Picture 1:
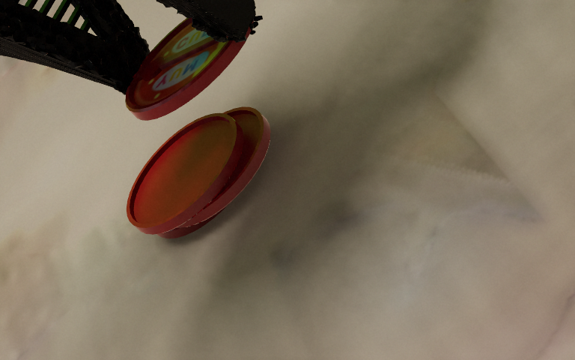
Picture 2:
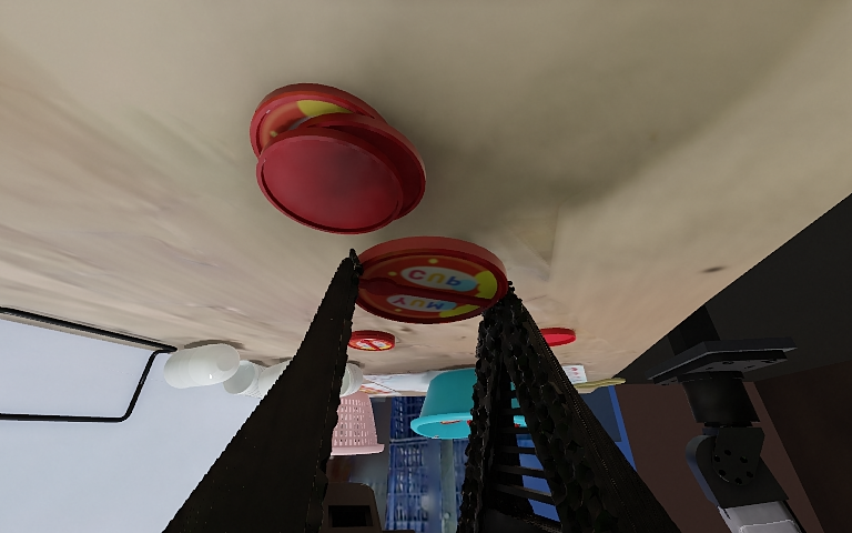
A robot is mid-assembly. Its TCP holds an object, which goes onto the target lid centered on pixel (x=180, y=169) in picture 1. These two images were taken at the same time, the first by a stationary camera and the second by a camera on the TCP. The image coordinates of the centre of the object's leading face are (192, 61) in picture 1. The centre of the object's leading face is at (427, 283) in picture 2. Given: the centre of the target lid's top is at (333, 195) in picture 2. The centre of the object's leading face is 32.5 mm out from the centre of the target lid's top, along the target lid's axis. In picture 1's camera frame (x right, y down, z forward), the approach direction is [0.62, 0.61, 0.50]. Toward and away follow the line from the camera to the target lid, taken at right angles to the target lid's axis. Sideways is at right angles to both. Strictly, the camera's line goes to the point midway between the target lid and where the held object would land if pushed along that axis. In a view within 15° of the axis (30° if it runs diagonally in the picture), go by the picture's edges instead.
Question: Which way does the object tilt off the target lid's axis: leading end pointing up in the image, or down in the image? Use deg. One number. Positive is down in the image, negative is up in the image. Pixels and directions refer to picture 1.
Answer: 2
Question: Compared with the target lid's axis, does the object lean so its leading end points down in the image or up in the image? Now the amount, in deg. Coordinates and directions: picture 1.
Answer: 2° down
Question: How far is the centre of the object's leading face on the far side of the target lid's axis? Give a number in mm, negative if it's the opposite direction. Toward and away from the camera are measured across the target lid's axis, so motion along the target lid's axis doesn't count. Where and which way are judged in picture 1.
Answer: -19.5
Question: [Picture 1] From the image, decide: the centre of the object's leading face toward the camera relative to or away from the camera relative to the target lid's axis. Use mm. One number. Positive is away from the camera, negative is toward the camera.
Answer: -19.5
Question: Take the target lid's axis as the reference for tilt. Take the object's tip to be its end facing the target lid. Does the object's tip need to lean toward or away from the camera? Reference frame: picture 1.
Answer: It needs to lean away from the camera.
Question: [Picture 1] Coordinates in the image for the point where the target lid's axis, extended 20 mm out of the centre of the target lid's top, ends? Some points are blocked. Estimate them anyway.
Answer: (140, 132)
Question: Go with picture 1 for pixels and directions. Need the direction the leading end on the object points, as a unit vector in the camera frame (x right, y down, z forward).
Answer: [0.61, 0.65, 0.45]
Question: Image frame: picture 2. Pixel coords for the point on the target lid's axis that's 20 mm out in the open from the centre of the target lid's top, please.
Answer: (323, 242)
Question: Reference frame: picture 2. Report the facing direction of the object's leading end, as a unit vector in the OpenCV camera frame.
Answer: [0.00, -0.85, 0.53]
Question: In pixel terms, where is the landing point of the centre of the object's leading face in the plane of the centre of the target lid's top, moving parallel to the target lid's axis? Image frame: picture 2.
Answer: (427, 204)
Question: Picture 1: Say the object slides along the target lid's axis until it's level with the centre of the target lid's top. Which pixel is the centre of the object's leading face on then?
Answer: (257, 126)
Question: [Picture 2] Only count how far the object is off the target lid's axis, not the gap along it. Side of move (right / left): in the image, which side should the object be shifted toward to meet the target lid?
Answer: Left
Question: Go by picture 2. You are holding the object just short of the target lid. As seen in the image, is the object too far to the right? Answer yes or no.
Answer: Yes
